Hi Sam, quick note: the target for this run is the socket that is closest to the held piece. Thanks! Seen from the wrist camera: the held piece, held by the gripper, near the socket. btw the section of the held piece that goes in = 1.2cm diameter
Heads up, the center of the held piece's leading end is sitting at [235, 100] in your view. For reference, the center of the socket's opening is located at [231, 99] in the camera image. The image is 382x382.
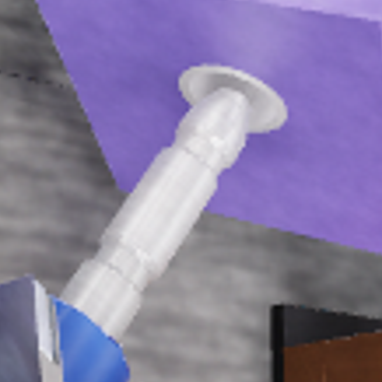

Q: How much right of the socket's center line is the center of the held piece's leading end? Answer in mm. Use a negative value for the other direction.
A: 0.6
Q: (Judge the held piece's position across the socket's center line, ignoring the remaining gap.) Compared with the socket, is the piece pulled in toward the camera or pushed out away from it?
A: Pulled in
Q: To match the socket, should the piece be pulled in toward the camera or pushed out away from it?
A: Pushed out
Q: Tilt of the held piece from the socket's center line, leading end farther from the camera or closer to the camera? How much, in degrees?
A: Farther, 1°
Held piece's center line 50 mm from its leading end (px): [91, 313]
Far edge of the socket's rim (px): [224, 119]
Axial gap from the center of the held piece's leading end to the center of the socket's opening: 2.3 mm
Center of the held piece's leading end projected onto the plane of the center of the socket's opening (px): [238, 90]
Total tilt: 12°
